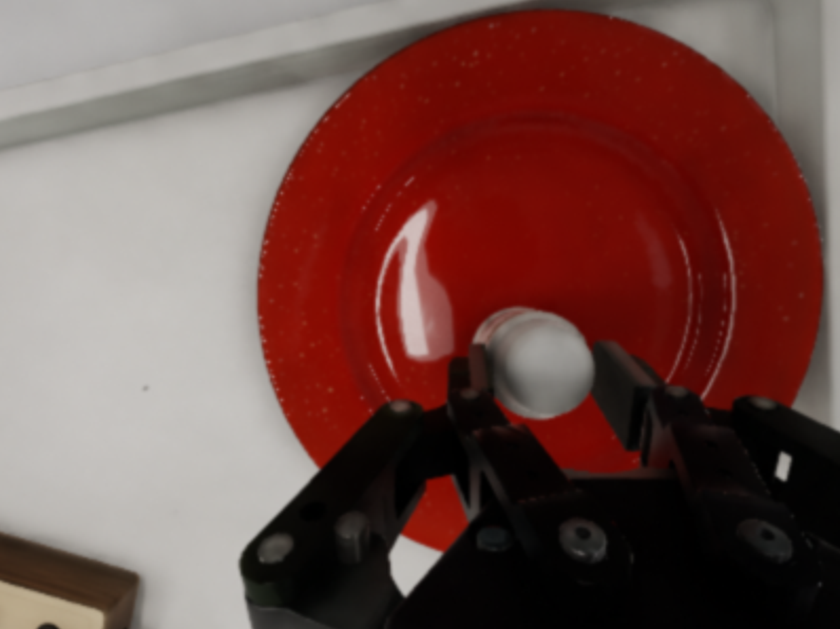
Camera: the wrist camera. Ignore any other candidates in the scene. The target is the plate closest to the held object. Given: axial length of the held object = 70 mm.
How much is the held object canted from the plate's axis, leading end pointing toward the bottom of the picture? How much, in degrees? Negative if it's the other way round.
10.5
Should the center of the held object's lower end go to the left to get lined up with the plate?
No
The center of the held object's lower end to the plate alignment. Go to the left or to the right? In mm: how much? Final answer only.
4.1 mm right
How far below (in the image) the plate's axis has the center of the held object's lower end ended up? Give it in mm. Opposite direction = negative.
21.7
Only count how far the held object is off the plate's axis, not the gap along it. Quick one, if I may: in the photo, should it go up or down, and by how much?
Up, 21.7 mm
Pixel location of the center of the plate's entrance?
(526, 307)
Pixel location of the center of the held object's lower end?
(518, 355)
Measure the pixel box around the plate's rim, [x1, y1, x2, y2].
[314, 78, 748, 500]
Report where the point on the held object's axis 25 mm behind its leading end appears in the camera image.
(527, 359)
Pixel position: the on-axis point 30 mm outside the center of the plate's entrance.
(538, 318)
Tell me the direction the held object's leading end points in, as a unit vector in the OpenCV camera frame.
[0.04, -0.01, 1.00]
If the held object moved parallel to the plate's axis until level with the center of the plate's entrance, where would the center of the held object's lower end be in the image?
(516, 351)
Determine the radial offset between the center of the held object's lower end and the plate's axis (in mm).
22.0
